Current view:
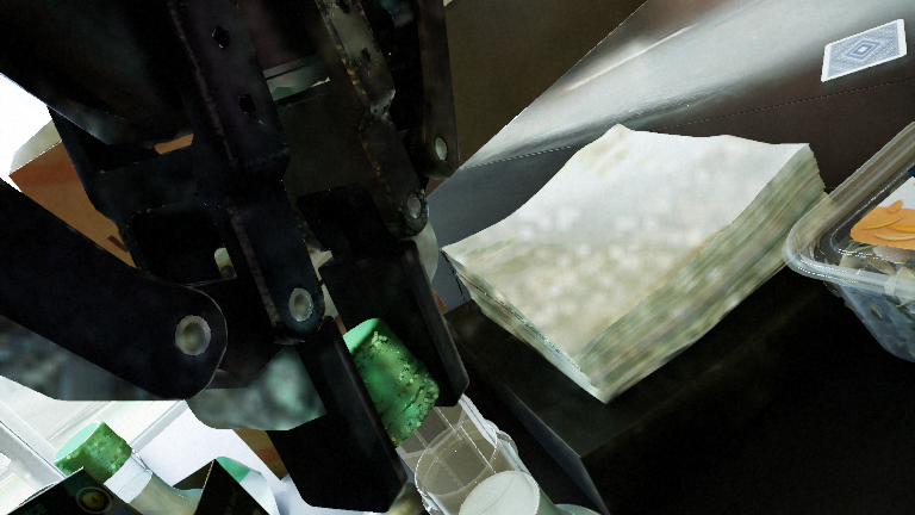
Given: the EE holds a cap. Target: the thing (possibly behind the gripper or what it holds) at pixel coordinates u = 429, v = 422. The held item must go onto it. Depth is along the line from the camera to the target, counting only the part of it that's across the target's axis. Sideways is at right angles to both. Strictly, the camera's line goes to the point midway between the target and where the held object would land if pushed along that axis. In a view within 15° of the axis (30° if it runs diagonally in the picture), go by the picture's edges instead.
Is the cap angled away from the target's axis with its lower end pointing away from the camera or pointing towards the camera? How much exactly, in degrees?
towards, 12.9°
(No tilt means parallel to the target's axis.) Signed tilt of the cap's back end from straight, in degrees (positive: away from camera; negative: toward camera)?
+12.9°
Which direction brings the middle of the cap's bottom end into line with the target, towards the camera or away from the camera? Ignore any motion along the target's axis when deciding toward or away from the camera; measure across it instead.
away
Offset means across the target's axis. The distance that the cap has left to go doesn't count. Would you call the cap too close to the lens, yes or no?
Yes
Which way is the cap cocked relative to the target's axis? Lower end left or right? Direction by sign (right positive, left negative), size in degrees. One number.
2.8
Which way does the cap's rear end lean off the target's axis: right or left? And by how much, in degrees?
left, 2.8°
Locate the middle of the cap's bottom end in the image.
(393, 425)
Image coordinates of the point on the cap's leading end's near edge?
(403, 442)
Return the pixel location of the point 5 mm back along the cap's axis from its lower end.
(378, 407)
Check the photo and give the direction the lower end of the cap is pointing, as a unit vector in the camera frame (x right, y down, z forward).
[0.62, 0.77, 0.17]
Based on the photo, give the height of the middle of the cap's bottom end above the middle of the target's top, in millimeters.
8.9 mm
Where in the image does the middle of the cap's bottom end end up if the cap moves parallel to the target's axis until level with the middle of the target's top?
(416, 453)
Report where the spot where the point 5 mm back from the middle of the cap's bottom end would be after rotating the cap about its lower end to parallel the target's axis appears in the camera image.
(380, 408)
